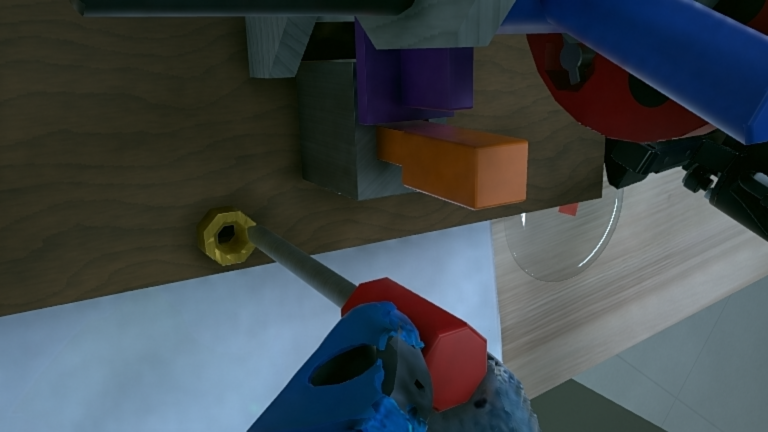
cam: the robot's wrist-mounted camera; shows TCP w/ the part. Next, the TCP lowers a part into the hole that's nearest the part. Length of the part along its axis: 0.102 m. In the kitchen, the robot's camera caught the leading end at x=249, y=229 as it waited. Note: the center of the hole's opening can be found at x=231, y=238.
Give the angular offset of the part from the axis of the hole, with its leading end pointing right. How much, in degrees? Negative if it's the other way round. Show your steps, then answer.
Leading end at x=249, y=229
50 mm back along its center line: x=321, y=278
If it were straight, that would be at x=321, y=276
The difference has a component of 0.6 px right
At about 3.97 px/mm, that's 0.6 / 3.97 = 0.2 mm
Its back end leans asin(0.2 / 50) = 0° that way
Final answer: 0

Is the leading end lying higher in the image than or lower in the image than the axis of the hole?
Higher

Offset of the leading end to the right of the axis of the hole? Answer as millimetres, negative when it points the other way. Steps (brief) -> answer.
Leading end at x=249, y=229, hole at x=231, y=238
Gap along the axis ≈ 1.1 mm
Pushed straight in, it lands at x=248, y=228
Its miss has a component of 17.7 px right
Scale that way ≈ 3.3 px/mm
Offset = 17.7 / 3.3 = 5.4 mm
Final answer: 5.4

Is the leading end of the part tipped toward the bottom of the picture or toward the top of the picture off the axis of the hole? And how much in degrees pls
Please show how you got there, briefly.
Leading end at x=249, y=229
50 mm back along its center line: x=321, y=278
If it were straight, that would be at x=321, y=276
The difference has a component of 2.2 px toward the bottom of the picture
At about 4.07 px/mm, that's 2.2 / 4.07 = 0.5 mm
Its back end leans asin(0.5 / 50) = 1° that way, so its leading end points toward the top of the picture
Final answer: 1 degree up
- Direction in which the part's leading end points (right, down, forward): [-0.51, -0.21, 0.83]
